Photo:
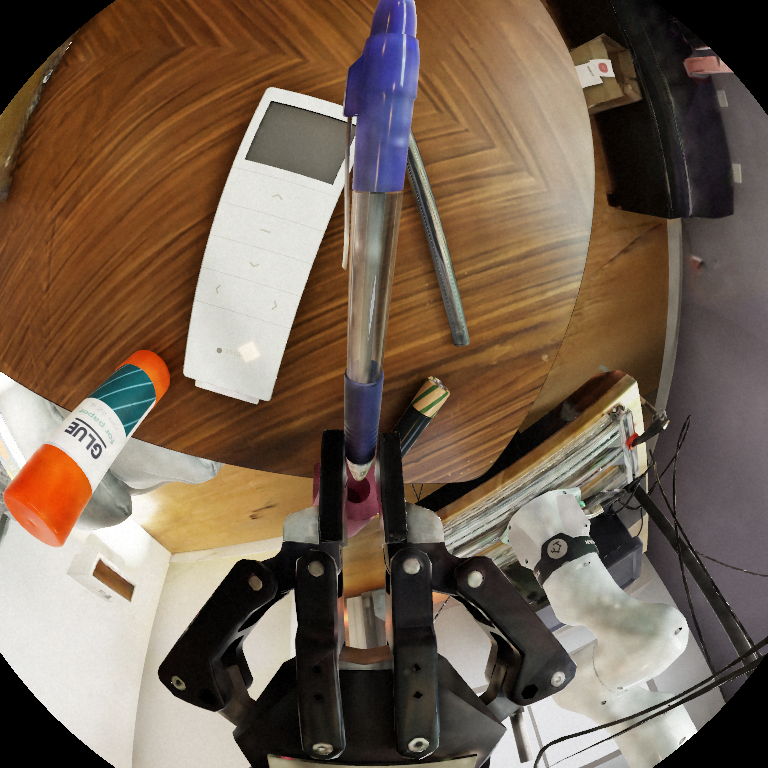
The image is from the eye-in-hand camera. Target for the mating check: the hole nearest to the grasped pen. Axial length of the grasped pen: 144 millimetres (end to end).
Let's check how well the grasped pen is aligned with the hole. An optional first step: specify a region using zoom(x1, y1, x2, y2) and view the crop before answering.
zoom(320, 410, 440, 530)
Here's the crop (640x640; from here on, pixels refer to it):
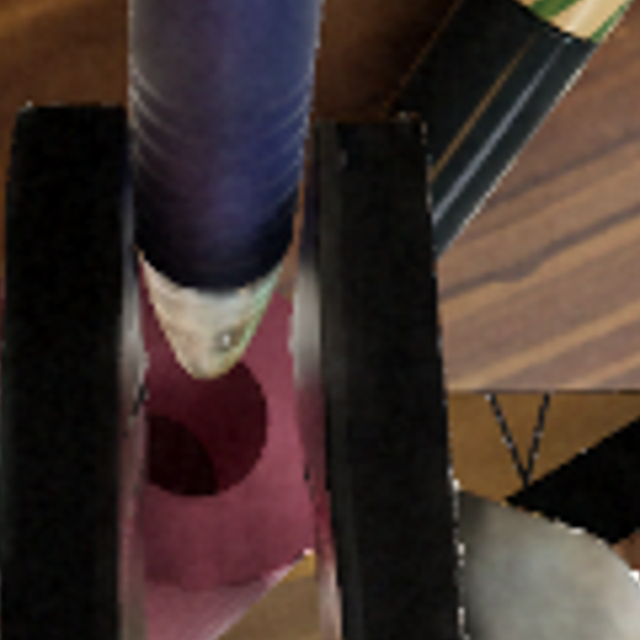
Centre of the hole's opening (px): [191, 417]
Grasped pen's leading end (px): [208, 358]
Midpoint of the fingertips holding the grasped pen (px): [216, 178]
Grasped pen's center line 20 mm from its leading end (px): [214, 212]
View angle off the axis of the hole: 24°
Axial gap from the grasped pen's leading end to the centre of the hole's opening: 0.0040 m
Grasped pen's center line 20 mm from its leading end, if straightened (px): [280, 245]
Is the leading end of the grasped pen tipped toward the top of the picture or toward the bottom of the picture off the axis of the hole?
Down
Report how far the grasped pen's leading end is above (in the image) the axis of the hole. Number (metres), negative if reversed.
0.0034
